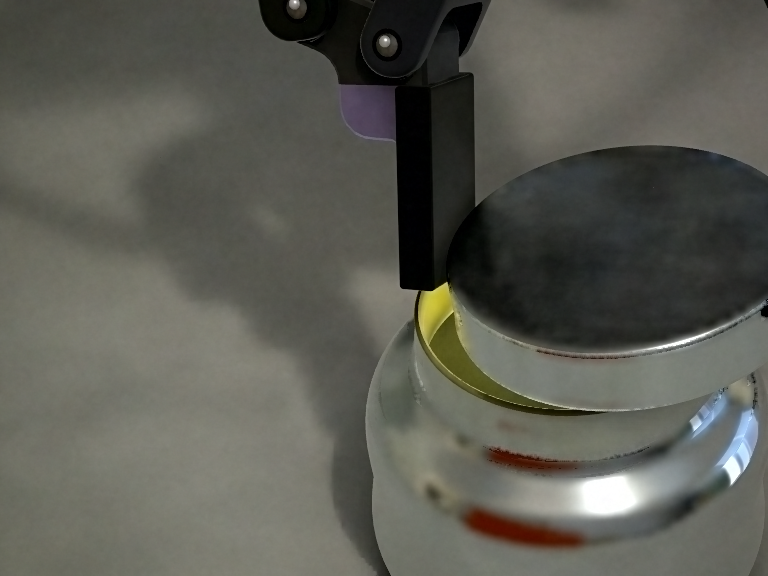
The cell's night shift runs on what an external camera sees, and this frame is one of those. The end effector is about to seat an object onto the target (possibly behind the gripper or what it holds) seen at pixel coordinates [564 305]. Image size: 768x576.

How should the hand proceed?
Tilt the object's top 7° to the right and 4° nearer to the camera, pivoting on its lower end. Move the object 12 mm to the left and 7 mm further from the camera. Then guide it straight on.
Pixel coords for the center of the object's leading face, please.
(627, 295)
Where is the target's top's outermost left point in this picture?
(413, 303)
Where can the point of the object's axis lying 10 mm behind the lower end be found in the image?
(622, 251)
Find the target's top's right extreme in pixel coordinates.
(720, 307)
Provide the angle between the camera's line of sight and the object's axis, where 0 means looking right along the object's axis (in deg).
53°
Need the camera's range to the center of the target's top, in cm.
30.6 cm
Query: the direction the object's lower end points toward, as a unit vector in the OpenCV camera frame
[0.19, 0.79, 0.58]
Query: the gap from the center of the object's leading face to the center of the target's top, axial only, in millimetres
8 mm
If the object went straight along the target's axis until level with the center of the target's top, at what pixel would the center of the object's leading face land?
(626, 330)
